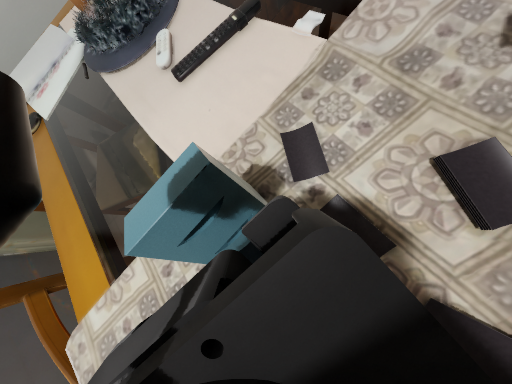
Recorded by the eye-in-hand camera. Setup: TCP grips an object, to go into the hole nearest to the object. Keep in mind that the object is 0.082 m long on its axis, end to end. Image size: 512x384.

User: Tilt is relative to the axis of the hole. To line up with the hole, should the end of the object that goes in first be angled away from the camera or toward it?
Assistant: toward
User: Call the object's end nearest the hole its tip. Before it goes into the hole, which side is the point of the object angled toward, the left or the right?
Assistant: It's angled toward the right.
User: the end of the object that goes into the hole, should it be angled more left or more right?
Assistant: left
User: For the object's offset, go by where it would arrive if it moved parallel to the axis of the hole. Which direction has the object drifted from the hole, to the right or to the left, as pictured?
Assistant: It has drifted to the right.
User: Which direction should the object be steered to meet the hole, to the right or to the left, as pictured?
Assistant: It should be steered to the left.
